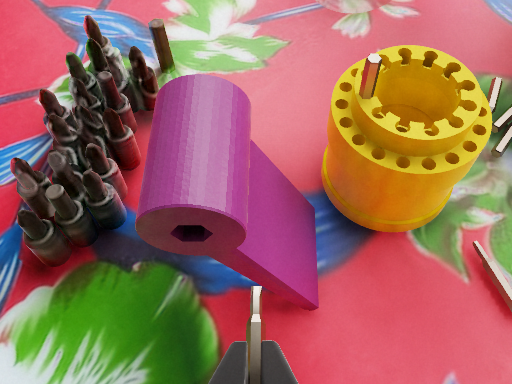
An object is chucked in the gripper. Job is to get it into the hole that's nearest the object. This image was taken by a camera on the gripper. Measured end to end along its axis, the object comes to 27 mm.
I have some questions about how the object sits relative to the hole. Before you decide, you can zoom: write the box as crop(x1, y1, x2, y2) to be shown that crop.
crop(130, 124, 390, 384)
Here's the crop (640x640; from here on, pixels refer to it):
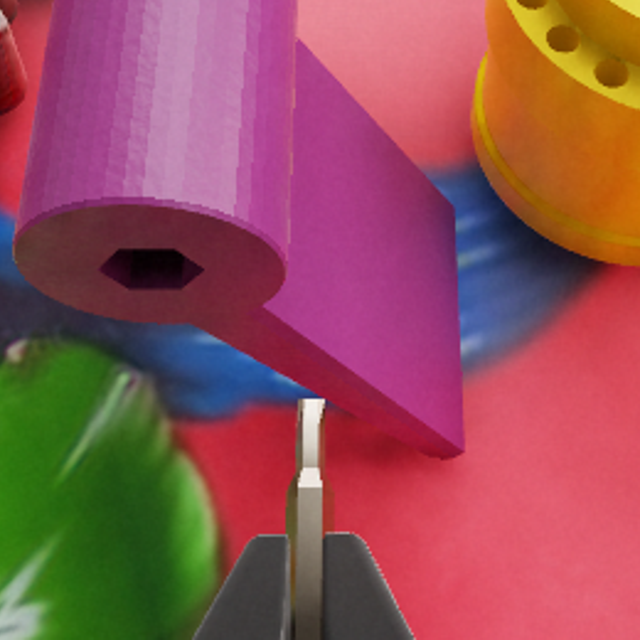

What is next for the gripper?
Move the object 16 mm to the left and 5 mm nearer to the camera. Then slide it straight in.
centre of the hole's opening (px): [150, 269]
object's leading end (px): [311, 399]
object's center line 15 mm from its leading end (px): [309, 558]
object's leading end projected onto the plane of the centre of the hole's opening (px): [313, 301]
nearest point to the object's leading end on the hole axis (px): [140, 371]
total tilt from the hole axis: 1 deg
